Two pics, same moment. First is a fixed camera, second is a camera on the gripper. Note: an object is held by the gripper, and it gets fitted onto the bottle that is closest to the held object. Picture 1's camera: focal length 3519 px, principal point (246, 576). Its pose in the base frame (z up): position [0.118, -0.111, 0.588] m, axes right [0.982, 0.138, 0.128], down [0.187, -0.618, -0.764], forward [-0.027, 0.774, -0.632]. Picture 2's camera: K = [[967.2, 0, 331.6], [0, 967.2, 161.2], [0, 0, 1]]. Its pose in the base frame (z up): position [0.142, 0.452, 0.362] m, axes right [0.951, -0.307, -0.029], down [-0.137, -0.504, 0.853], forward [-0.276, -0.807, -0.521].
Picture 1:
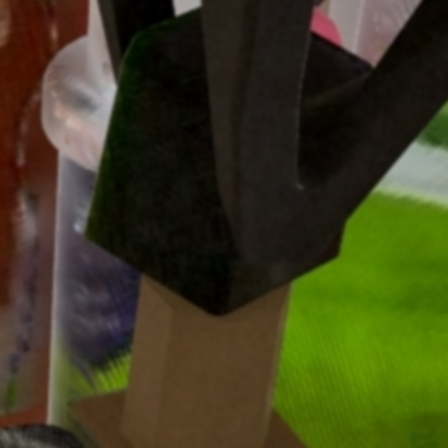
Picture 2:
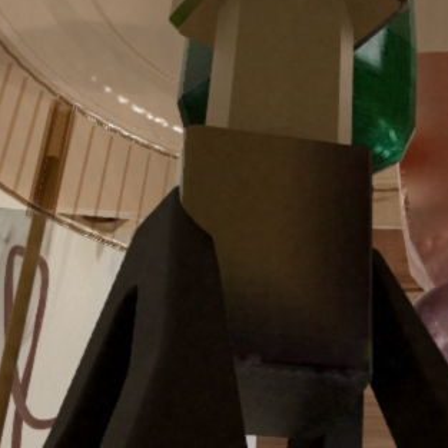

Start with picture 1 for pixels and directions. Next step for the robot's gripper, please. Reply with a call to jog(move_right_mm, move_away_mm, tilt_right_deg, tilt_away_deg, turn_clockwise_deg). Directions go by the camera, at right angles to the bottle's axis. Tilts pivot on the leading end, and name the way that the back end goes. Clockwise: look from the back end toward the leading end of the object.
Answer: jog(1.6, -0.9, -3, -3, 0)

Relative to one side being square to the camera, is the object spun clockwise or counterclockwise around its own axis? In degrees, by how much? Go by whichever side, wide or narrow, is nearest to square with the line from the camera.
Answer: Clockwise, 33°
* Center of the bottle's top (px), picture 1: (218, 277)
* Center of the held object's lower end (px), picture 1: (212, 244)
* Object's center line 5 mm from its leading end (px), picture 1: (218, 216)
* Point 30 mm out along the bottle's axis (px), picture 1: (243, 110)
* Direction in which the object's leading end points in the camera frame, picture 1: [-0.19, 0.78, 0.59]
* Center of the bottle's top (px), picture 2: (276, 166)
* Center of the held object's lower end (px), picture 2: (262, 194)
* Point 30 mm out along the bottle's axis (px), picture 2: (264, 347)
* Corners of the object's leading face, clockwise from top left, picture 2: (185, 122), (376, 148), (326, 253), (163, 235)
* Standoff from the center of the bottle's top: 5 mm
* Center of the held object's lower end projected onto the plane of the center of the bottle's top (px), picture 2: (265, 165)
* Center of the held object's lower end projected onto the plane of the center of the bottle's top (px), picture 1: (208, 272)

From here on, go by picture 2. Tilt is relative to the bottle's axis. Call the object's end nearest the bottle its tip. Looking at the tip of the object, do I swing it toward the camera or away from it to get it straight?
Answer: Toward

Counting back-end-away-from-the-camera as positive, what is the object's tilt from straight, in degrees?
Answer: -4 degrees
